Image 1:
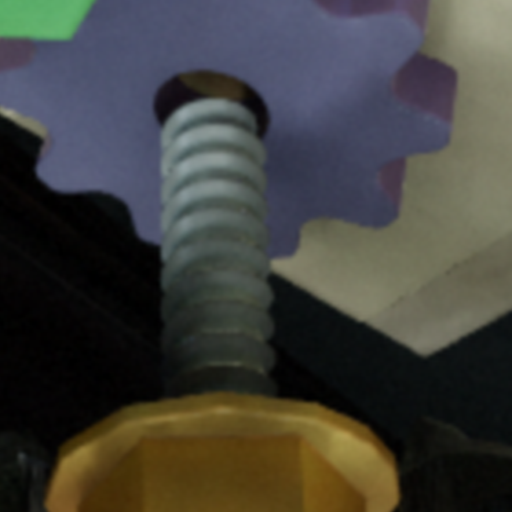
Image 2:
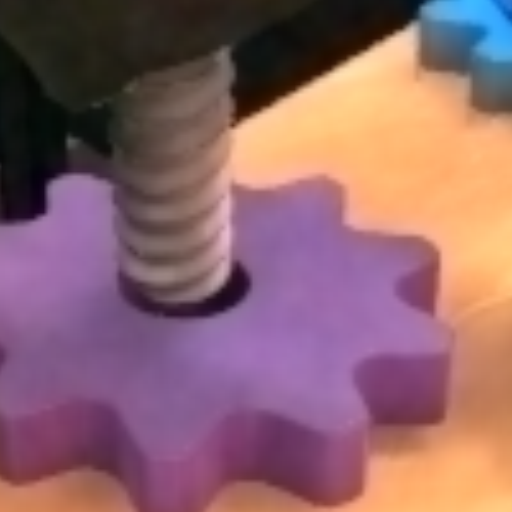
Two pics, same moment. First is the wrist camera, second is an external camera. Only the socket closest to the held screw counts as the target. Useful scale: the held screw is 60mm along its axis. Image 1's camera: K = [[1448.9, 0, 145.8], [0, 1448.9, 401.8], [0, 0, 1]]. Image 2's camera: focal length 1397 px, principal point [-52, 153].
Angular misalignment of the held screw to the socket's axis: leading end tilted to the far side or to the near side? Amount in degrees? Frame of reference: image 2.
11 degrees to the far side
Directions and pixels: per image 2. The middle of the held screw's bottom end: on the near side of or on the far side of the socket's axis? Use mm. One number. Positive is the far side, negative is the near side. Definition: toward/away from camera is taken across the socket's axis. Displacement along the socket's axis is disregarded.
-0.1
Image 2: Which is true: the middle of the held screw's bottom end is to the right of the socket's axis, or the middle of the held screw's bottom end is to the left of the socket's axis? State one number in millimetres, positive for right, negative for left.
-0.5
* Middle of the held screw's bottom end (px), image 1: [209, 128]
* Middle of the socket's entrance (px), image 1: [211, 114]
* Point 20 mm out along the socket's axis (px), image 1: [179, 251]
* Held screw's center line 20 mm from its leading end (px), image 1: [212, 266]
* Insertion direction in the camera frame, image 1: [0.19, -0.84, 0.51]
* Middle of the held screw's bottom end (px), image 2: [178, 267]
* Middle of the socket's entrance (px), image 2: [183, 281]
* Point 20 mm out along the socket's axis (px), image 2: [179, 107]
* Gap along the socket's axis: 1.8 mm
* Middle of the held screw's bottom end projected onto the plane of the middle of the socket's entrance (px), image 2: [179, 281]
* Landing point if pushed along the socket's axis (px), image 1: [212, 117]
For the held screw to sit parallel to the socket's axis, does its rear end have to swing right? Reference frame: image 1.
No
